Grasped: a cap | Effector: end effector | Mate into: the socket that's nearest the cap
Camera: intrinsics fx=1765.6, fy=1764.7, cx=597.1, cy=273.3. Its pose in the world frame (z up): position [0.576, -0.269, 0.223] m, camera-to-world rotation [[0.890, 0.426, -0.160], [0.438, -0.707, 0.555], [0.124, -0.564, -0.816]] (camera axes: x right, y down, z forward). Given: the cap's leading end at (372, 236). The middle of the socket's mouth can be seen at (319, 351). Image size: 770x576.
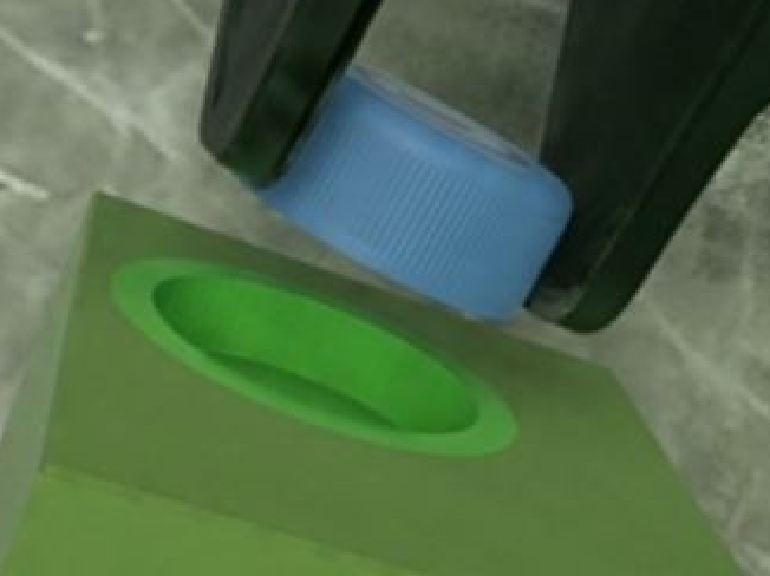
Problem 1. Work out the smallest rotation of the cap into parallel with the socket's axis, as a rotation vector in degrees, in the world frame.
[5, -4, 4]

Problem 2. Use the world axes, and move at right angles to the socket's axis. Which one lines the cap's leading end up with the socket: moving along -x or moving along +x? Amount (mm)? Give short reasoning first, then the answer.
Move right ≈ -0.5 mm, along [0.96, 0.20, -0.20]
Move farther from the camera ≈ -6.5 mm, along [-0.29, 0.68, -0.67]
x: -0.5 × 0.96 + -6.5 × -0.29 = 1.4 mm
Final answer: +x, 1.4 mm

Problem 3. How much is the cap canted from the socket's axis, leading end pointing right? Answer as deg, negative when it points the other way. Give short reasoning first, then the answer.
Leading end at (372, 236)
10 mm back along its center line: (420, 150)
If it were straight, that would be at (409, 145)
The difference has a component of 11.5 px right
At about 10.05 px/mm, that's 11.5 / 10.05 = 1.1 mm
Its tail end leans asin(1.1 / 10) = 6° that way, so its leading end points left
Final answer: -6

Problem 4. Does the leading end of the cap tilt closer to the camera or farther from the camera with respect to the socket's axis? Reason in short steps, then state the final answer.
Leading end at (372, 236)
10 mm back along its center line: (420, 150)
If it were straight, that would be at (409, 145)
The difference has a component of 0.9 px farther from the camera
At about 1.65 px/mm, that's 0.9 / 1.65 = 0.5 mm
Its tail end leans asin(0.5 / 10) = 3° that way, so its leading end points closer to the camera
Final answer: Closer

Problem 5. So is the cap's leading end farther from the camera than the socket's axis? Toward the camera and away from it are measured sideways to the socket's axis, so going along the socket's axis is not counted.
Yes

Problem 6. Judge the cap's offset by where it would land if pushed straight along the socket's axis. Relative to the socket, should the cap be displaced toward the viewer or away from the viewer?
Toward the viewer
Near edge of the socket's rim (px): (298, 402)
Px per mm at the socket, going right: 10.2
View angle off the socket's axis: 73°
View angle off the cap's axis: 81°
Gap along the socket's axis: 11.4 mm
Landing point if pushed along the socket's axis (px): (331, 336)
